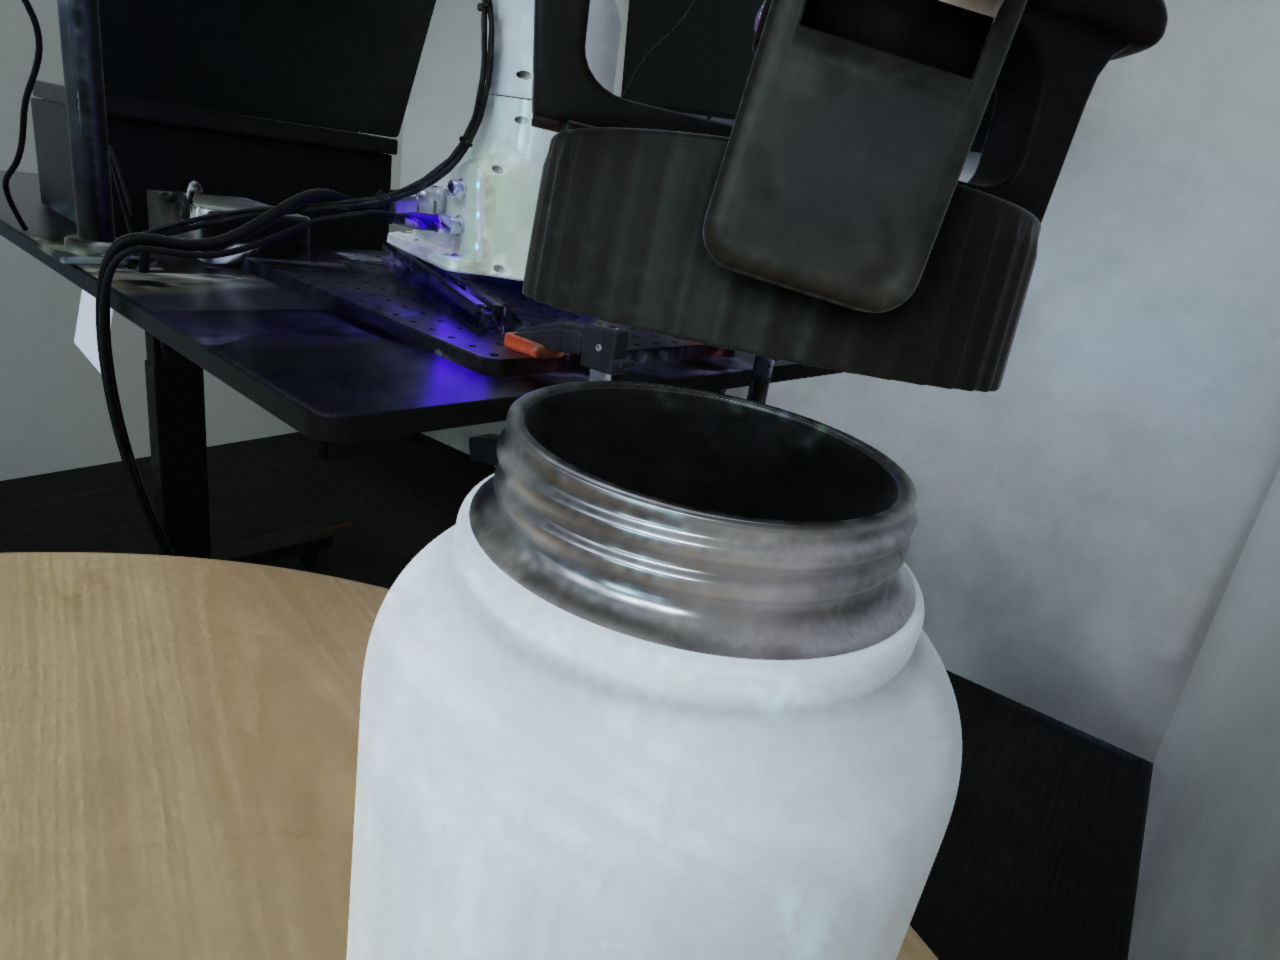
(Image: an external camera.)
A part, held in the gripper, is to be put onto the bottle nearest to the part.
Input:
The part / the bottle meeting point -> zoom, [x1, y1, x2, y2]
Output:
[340, 90, 1130, 880]
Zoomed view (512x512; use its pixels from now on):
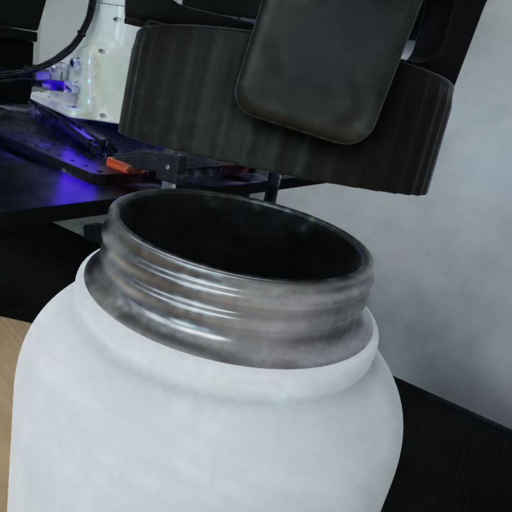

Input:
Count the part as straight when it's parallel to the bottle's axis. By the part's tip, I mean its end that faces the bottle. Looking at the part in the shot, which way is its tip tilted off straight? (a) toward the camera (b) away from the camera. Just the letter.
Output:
a

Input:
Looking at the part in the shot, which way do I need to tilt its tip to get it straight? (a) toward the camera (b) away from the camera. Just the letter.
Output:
b

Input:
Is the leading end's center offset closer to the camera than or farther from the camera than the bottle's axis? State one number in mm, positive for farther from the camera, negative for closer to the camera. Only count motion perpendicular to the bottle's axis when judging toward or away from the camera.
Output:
+11.1

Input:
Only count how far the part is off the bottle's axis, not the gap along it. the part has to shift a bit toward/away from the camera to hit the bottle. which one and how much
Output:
toward, 11.1 mm
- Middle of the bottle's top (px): (241, 225)
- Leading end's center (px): (268, 160)
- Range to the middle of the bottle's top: 11.4 cm
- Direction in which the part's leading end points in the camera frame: [-0.18, 0.95, 0.25]
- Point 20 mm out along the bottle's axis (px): (261, 133)
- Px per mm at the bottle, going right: 4.6
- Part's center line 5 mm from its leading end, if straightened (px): (272, 139)
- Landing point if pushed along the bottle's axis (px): (256, 214)
